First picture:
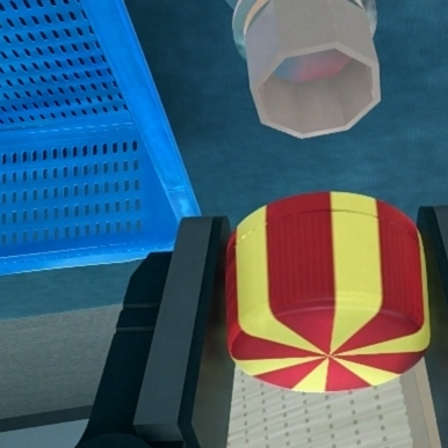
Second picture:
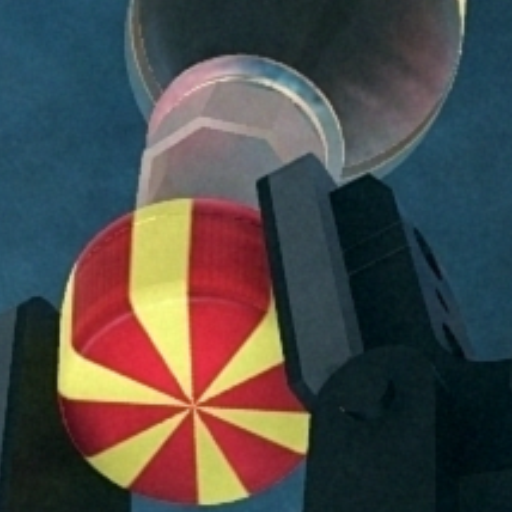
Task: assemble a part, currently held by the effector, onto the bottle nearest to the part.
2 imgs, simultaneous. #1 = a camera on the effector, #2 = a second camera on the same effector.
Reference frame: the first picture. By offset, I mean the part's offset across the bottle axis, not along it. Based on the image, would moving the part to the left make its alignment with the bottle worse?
Yes

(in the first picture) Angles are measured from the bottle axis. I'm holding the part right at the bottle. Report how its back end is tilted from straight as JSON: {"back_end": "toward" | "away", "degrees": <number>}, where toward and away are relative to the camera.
{"back_end": "toward", "degrees": 8}

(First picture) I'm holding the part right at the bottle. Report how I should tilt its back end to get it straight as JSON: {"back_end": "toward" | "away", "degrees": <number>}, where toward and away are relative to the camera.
{"back_end": "away", "degrees": 8}

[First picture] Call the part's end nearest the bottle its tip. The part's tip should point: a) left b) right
a

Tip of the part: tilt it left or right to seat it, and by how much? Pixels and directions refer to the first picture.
Left by 5°
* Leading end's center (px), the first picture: [324, 255]
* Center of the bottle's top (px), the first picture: [317, 94]
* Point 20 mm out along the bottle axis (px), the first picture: [332, 178]
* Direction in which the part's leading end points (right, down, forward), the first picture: [-0.03, -0.79, 0.62]
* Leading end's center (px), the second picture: [198, 314]
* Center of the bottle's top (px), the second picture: [222, 202]
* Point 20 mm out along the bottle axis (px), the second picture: [196, 267]
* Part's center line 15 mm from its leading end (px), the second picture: [194, 389]
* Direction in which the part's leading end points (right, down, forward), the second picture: [0.02, -0.48, 0.88]
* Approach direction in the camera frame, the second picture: [0.17, -0.42, 0.89]
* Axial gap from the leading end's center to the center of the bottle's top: 35 mm
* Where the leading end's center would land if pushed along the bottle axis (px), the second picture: [245, 193]
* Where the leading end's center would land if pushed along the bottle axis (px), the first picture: [299, 96]

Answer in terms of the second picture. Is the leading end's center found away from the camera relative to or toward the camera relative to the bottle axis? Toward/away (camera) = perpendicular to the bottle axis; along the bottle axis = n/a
Toward

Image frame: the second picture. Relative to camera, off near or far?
Near

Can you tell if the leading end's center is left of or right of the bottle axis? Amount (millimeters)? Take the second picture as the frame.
Right, 2 mm

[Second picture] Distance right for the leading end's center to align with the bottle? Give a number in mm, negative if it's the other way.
-2
